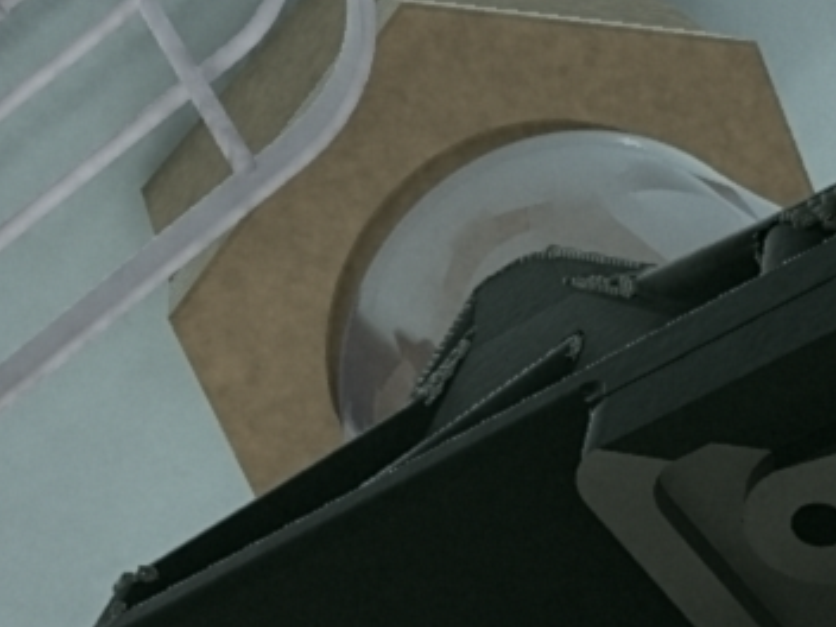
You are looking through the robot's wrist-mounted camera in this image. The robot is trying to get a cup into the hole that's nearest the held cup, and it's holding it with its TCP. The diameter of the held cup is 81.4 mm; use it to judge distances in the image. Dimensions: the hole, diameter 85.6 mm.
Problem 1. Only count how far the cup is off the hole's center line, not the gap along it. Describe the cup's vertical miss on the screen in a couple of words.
Too far up
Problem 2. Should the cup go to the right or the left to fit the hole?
It should go to the right.
